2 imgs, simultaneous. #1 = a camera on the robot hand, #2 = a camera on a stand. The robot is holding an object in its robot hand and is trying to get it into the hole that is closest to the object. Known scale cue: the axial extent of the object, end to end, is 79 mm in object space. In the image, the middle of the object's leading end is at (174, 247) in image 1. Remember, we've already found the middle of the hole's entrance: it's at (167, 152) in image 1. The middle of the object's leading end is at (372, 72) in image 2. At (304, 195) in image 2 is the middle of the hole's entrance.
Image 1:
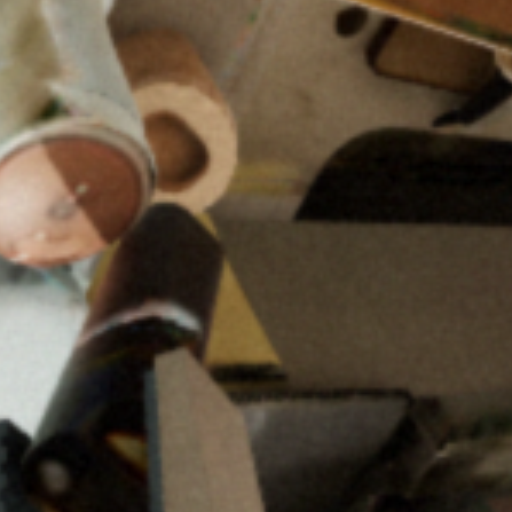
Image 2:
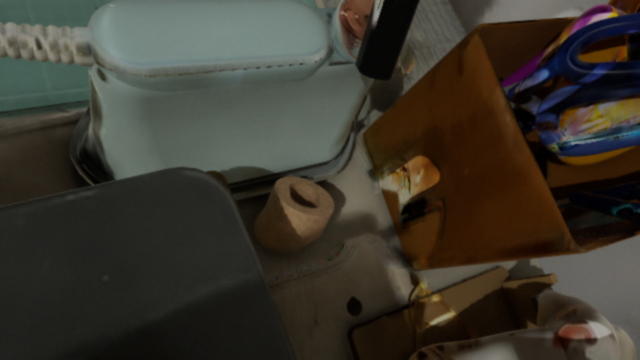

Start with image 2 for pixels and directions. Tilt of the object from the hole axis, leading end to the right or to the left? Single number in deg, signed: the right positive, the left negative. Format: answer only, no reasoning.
7.1
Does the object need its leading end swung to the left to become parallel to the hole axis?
Yes
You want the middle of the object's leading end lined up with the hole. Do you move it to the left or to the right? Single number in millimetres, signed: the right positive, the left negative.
-5.4
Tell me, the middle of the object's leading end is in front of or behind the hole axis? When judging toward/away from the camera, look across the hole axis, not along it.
In front
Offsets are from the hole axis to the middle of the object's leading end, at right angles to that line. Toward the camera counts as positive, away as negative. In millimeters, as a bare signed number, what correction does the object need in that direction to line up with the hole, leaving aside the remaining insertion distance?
-4.2
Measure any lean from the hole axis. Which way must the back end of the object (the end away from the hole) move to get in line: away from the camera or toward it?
Away from the camera
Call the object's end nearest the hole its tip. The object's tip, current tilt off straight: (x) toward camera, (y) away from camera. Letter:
y
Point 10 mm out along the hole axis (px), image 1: (165, 160)
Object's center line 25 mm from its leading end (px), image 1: (155, 306)
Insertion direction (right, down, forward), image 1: [0.09, -0.41, 0.91]
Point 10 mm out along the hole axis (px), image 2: (311, 181)
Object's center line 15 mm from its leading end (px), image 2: (382, 40)
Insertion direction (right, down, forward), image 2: [-0.37, 0.80, 0.47]
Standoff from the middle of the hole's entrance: 80.2 mm
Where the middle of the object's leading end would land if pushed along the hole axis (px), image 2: (311, 202)
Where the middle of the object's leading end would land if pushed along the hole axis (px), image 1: (191, 158)
